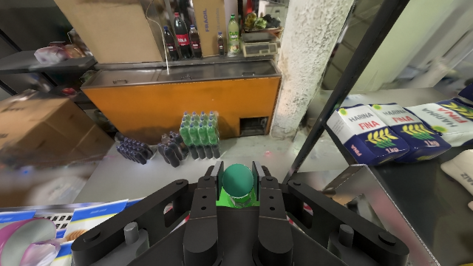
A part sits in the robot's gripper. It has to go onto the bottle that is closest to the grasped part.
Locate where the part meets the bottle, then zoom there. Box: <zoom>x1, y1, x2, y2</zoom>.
<zoom>190, 140, 290, 240</zoom>
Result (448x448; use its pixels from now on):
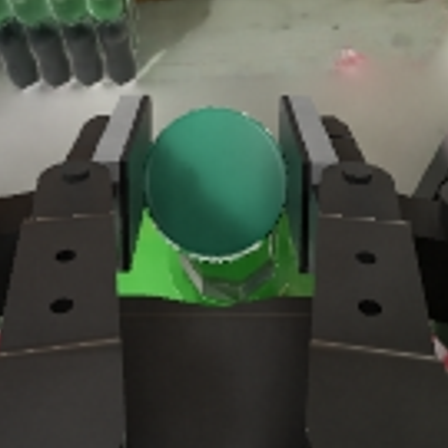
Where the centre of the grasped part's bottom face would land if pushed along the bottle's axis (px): x=216, y=224
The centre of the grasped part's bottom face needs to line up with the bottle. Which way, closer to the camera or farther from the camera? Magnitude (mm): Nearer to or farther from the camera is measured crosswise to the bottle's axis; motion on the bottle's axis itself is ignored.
Closer, 2.3 mm
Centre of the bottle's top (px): x=229, y=233
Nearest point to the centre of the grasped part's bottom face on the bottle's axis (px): x=229, y=197
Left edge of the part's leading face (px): x=146, y=188
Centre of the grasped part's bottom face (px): x=215, y=187
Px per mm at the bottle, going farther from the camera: 4.0
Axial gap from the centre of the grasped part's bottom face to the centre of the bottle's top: 21.9 mm
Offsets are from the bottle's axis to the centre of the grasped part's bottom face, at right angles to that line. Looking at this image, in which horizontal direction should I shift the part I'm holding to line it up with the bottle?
To the right.
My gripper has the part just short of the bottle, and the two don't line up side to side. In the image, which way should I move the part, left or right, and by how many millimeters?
Right, 3.2 mm
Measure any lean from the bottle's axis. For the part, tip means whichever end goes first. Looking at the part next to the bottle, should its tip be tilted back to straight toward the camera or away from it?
Its tip should be tilted back toward the camera.
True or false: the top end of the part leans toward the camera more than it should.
True
